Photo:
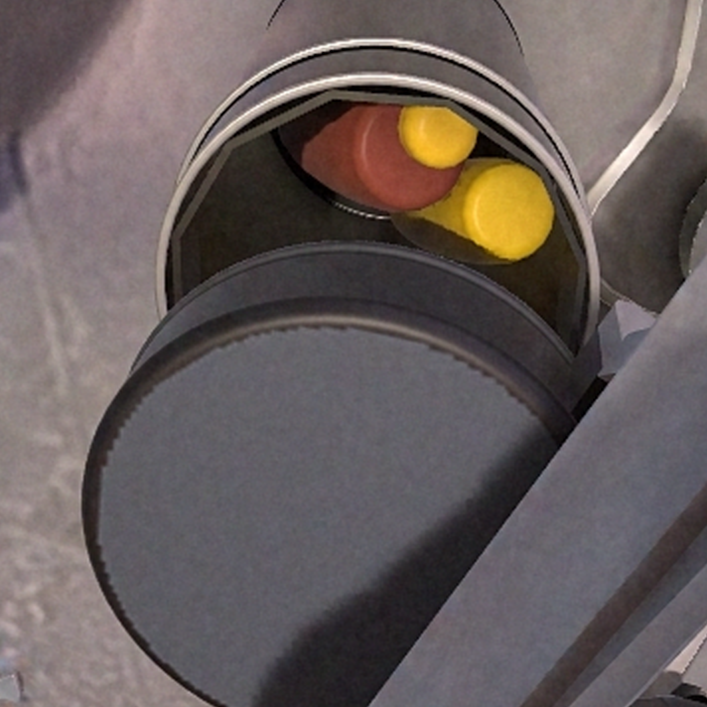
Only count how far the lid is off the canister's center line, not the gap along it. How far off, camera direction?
20.4 mm too far from the camera.
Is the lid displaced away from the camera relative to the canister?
Yes
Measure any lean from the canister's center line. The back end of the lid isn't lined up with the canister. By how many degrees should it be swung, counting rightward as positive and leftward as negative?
+5°
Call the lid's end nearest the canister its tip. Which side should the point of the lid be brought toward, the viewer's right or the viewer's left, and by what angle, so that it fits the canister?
The viewer's left, 5°
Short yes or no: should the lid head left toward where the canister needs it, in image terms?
No
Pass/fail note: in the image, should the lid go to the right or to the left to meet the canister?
To the right
